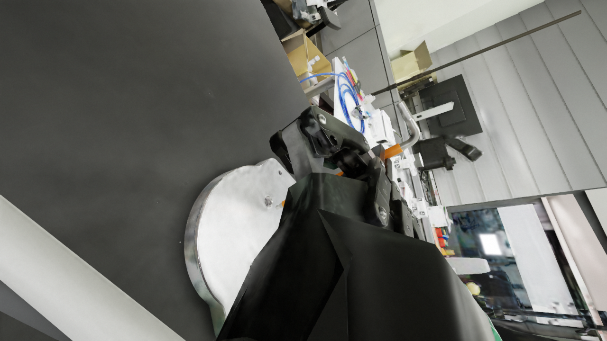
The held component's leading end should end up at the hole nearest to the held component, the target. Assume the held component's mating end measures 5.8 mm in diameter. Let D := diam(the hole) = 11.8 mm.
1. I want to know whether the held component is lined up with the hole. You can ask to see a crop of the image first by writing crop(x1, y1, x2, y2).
crop(230, 140, 330, 240)
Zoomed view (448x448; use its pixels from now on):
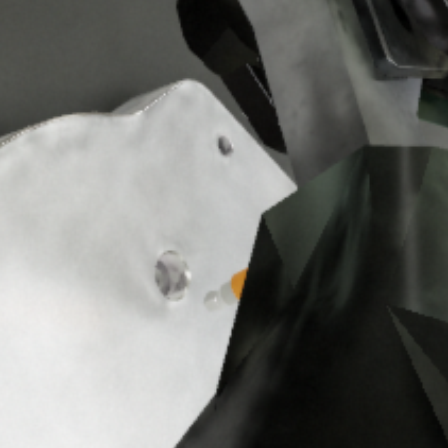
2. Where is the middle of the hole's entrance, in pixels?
(173, 275)
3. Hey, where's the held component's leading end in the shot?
(209, 303)
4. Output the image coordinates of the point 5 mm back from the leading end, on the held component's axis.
(223, 296)
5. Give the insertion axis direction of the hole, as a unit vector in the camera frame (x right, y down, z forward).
[-0.82, 0.24, 0.52]
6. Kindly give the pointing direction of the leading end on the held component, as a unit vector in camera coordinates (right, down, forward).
[-0.75, 0.43, 0.50]
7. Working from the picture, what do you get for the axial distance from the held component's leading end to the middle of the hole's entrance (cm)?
1.24
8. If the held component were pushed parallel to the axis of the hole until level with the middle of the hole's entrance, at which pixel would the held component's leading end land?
(172, 311)
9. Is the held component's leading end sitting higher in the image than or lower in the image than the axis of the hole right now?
lower
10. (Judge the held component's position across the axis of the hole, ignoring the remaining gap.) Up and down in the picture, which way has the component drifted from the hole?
Down
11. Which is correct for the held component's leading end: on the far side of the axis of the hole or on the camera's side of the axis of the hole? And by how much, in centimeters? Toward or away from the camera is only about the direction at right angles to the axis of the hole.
0.26 cm to the camera's side
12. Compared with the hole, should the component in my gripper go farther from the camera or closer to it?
It should go farther from the camera.
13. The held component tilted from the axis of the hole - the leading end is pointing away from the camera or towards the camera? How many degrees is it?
Can't tell exactly from this view: somewhere between 18 degrees towards and 11 degrees away. A closer look or another angle would help.
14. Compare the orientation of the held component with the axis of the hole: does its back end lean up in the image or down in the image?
up
